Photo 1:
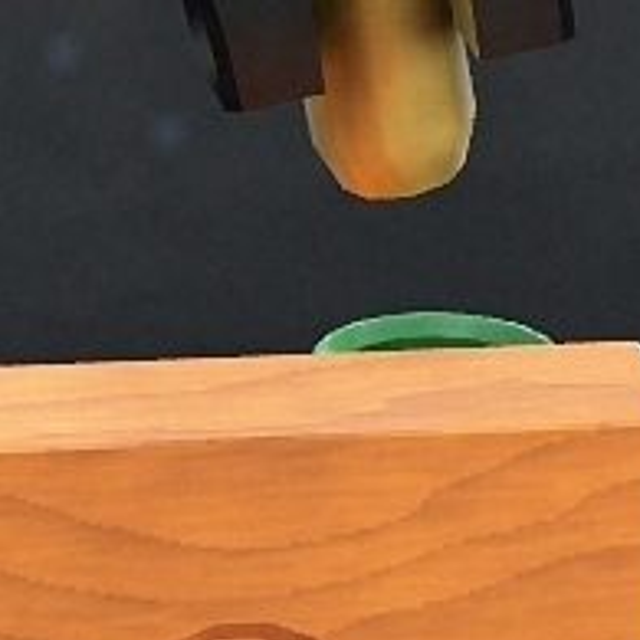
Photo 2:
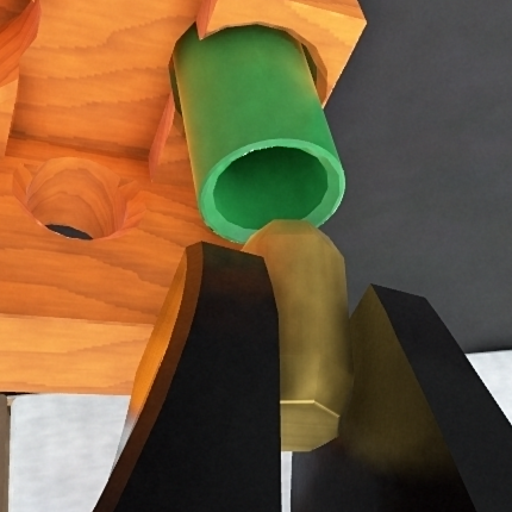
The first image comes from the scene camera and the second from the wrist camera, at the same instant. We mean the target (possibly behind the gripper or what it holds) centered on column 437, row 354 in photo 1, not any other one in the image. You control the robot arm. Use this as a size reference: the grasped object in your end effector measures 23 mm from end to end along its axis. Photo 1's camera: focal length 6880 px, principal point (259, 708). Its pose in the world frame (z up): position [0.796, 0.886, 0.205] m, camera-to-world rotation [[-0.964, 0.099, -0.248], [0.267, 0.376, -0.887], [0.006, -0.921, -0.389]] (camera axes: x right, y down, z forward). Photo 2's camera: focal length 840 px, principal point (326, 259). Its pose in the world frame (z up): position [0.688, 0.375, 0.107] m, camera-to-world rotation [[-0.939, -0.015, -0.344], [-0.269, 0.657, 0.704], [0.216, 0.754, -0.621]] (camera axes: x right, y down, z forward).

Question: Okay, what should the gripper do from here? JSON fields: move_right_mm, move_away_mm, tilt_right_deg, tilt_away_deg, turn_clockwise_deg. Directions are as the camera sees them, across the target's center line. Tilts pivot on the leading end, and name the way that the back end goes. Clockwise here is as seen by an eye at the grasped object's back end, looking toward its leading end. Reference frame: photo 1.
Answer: {"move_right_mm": 2.6, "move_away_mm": -3.8, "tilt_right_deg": 11, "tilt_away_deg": 1, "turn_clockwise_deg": 0}
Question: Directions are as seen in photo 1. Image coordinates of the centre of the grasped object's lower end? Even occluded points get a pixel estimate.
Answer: (404, 178)
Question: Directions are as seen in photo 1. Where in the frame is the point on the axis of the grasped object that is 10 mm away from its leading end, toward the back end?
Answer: (379, 47)
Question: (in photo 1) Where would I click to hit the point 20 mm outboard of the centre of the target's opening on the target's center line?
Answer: (442, 86)
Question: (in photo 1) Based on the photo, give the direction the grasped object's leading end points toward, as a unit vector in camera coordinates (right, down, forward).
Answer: [0.18, 0.90, 0.40]
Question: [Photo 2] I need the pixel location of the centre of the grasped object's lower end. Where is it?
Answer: (289, 246)
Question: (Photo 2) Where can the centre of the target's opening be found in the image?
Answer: (272, 197)
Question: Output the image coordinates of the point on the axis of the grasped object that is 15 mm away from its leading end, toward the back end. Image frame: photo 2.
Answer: (291, 357)
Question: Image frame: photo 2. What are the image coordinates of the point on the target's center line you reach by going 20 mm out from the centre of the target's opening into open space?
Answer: (306, 331)
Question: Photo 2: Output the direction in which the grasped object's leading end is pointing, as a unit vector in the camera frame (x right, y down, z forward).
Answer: [-0.05, -0.71, 0.70]
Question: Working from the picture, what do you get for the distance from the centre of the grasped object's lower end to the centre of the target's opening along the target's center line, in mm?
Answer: 12
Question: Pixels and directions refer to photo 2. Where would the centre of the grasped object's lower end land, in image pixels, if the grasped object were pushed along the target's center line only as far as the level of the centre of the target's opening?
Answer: (269, 169)
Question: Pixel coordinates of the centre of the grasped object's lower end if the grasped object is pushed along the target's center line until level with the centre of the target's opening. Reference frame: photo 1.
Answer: (401, 335)
